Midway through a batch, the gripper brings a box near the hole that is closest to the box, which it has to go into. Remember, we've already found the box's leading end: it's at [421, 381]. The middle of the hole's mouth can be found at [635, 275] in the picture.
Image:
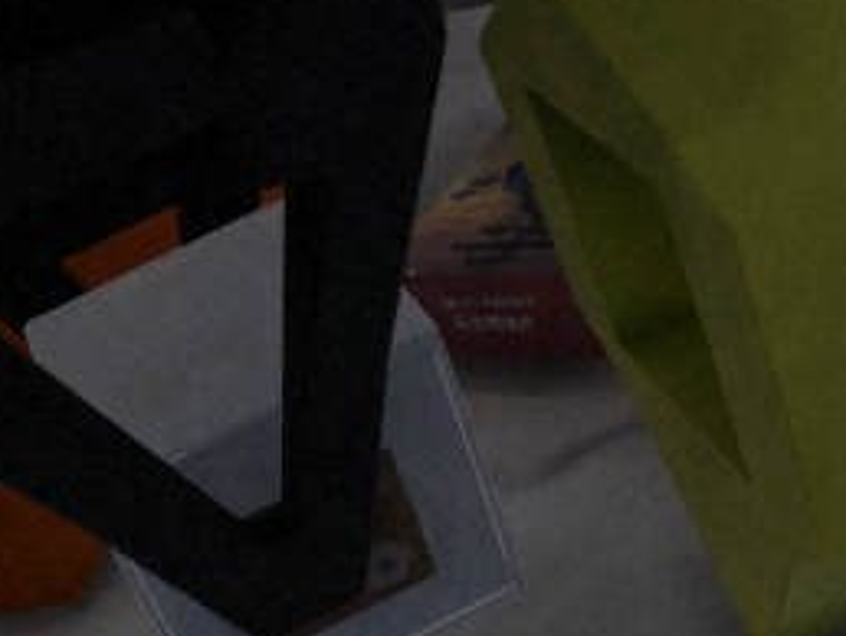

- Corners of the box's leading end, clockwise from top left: [316, 179], [440, 327], [530, 592], [407, 421]
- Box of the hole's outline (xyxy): [522, 83, 752, 485]
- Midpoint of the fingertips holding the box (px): [262, 519]
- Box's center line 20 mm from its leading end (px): [282, 449]
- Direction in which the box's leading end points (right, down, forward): [0.89, -0.44, 0.09]
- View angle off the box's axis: 81 degrees
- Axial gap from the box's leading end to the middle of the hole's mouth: 31.4 mm
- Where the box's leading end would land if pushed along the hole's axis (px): [635, 275]
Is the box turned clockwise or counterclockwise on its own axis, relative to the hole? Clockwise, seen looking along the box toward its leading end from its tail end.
Clockwise
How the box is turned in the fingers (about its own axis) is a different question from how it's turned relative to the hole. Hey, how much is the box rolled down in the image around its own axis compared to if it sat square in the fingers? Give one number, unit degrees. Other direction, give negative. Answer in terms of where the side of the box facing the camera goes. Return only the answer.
+4
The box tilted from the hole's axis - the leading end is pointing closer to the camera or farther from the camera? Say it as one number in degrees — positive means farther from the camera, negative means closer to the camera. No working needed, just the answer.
+4
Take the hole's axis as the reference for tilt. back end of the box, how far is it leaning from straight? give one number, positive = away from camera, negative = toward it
-4°
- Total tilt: 4 degrees
